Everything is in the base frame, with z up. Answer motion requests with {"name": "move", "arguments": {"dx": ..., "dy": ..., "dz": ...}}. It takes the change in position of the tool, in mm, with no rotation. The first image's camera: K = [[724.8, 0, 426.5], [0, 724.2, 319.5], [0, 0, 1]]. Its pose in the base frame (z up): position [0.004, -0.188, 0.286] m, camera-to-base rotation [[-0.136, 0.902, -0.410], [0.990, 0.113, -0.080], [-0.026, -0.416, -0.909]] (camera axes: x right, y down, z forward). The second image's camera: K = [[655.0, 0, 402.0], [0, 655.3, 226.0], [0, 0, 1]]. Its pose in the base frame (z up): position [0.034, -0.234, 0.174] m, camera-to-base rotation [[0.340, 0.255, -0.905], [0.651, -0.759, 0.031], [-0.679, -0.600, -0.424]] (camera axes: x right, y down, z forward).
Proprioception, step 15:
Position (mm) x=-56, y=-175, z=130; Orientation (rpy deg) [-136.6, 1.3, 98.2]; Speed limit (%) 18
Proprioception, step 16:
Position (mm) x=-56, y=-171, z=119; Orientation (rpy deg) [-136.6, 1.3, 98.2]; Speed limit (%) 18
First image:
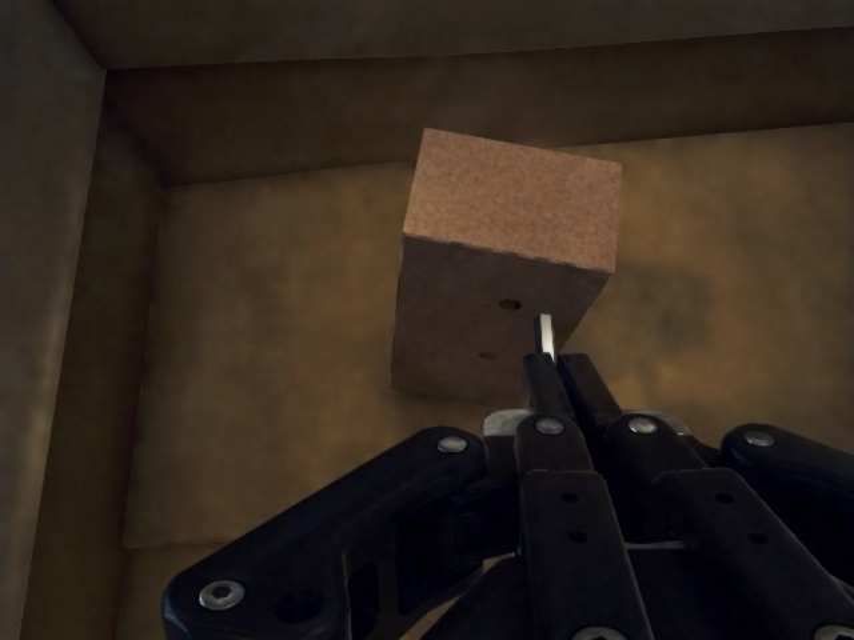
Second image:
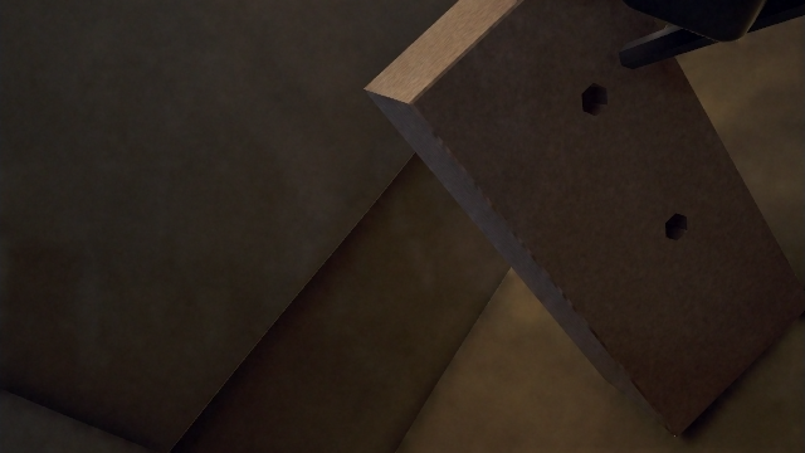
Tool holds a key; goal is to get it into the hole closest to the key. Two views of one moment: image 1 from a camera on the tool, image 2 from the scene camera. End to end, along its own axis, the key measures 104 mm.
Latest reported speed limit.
18%
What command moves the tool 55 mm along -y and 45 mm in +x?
{"name": "move", "arguments": {"dx": 45, "dy": -55, "dz": 0}}
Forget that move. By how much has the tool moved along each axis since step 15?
x=0, y=4, z=-11
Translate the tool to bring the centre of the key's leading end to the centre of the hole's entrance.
{"name": "move", "arguments": {"dx": -5, "dy": -9, "dz": -3}}
